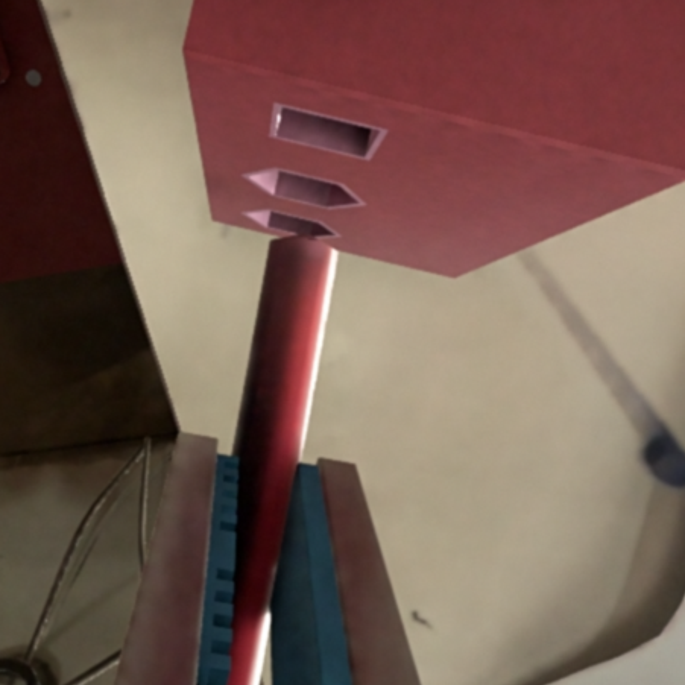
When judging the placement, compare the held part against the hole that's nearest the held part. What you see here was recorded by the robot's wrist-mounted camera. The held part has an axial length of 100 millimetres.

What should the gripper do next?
Tilt the held part's back end 3.2° to the left and 2.7° further from the camera, pivoting on its leading end. Move the held part 5.9 mm nearer to the camera. Then push it straight in.
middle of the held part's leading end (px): [306, 232]
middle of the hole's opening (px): [304, 189]
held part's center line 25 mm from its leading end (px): [277, 396]
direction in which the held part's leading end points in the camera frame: [0.18, -0.98, 0.02]
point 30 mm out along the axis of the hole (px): [256, 394]
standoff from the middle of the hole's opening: 4.8 mm
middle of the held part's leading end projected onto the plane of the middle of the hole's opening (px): [313, 201]
